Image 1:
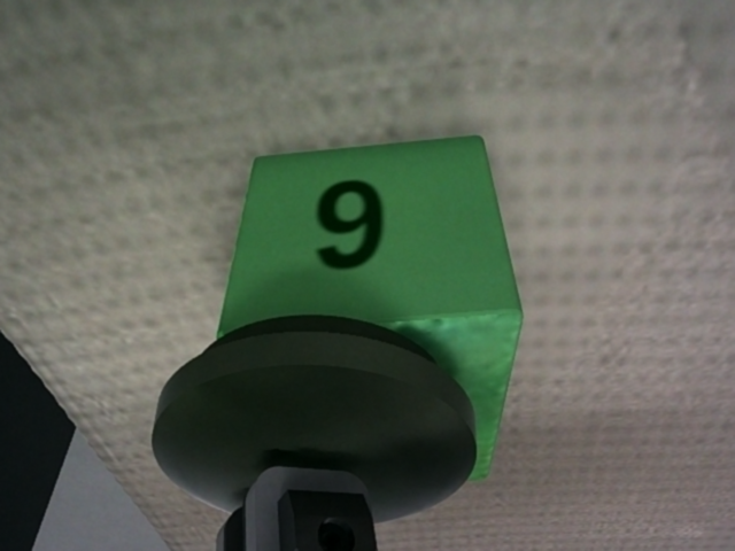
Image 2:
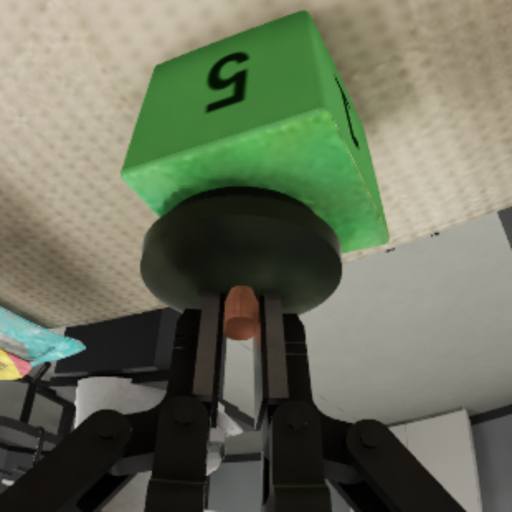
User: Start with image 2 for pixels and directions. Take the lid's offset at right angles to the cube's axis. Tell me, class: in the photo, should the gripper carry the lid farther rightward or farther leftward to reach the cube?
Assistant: It should carry it farther rightward.
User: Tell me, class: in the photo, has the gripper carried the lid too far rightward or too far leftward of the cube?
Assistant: It has carried it too far leftward.
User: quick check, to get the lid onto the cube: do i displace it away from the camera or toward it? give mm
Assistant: toward the camera, 13 mm
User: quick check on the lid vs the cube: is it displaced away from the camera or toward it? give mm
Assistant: away from the camera, 13 mm
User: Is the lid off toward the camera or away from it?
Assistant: away
